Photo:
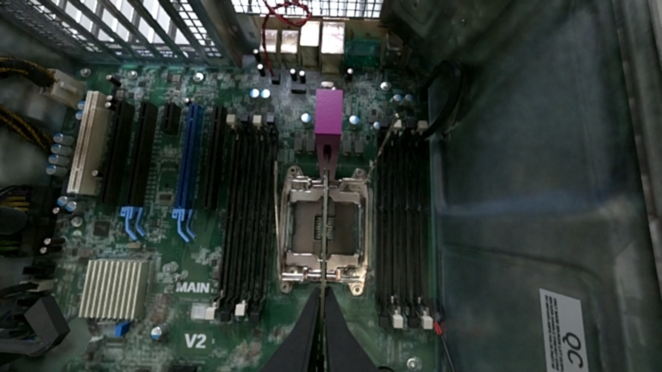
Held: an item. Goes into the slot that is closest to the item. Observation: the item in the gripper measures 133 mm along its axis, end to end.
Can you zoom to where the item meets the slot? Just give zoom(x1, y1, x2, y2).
zoom(190, 2, 560, 372)
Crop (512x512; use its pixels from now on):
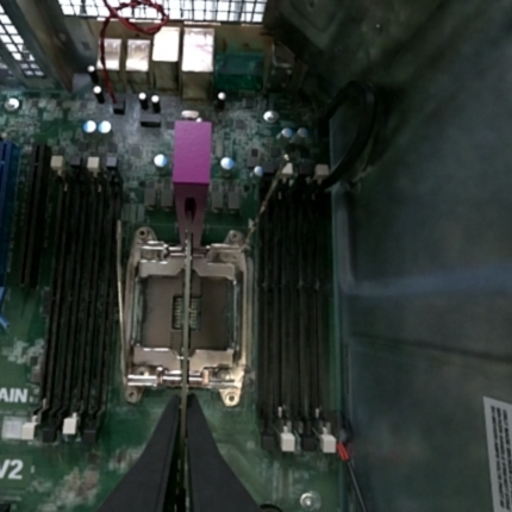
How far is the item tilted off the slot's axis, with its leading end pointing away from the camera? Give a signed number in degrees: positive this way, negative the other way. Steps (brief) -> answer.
If it were straight, the item would be seen about 77° from end-on
It's seen about 67° from end-on
Its rear end leans 77 - 67 = 10° nearer to the camera, so its leading end points further from the camera
Answer: +10
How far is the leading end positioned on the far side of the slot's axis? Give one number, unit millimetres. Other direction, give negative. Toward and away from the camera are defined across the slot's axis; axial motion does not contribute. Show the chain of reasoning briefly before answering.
Leading end at (189, 228), slot at (190, 211)
Gap along the axis ≈ 6.1 mm
Pushed straight in, it lands at (190, 213)
Its miss has a component of 2.0 px further from the camera
Scale that way ≈ 0.72 px/mm
Offset = 2.0 / 0.72 = 2.8 mm
Answer: +2.8
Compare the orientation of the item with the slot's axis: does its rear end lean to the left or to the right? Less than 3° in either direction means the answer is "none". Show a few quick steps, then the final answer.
Leading end at (189, 228)
50 mm back along its center line: (185, 363)
If it were straight, that would be at (184, 361)
The difference has a component of 1.1 px to the right
At about 2.83 px/mm, that's 1.1 / 2.83 = 0.4 mm
Its rear end leans asin(0.4 / 50) = 0° that way
Answer: none
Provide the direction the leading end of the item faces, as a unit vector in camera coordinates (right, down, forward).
[0.02, -0.95, 0.32]
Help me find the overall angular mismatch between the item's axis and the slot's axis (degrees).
10
